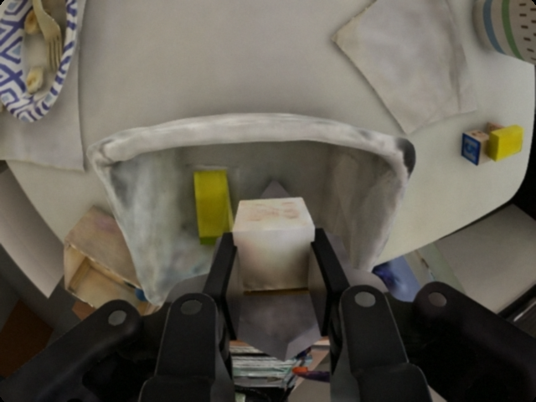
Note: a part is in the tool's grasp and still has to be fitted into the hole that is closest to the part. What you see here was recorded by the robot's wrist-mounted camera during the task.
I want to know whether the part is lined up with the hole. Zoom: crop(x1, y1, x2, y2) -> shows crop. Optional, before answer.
crop(170, 180, 350, 360)
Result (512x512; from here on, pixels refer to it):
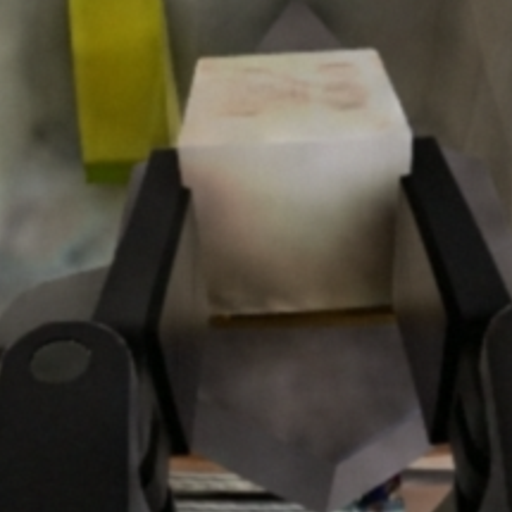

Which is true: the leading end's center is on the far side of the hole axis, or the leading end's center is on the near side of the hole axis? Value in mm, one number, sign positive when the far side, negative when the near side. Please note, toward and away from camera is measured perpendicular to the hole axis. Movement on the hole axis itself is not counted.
-12.7

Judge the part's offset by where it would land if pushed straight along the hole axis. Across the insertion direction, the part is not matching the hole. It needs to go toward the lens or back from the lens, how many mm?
Back from the lens, 12.7 mm.

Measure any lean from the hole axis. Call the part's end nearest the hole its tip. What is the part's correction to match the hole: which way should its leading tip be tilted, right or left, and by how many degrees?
Left, 3.9 degrees

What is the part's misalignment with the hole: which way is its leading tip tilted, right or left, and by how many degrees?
Right, 3.9 degrees

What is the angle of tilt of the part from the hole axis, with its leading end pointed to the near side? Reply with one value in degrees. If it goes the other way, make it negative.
10.6

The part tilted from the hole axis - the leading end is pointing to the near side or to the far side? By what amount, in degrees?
10.6 degrees to the near side
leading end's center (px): [298, 251]
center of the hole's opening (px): [318, 241]
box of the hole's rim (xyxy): [222, 177, 425, 318]
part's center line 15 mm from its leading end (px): [294, 172]
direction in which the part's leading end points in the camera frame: [0.05, 0.93, 0.37]

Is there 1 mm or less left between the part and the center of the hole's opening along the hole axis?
no
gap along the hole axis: 11.9 mm
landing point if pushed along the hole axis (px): [296, 295]
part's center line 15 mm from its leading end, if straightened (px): [300, 184]
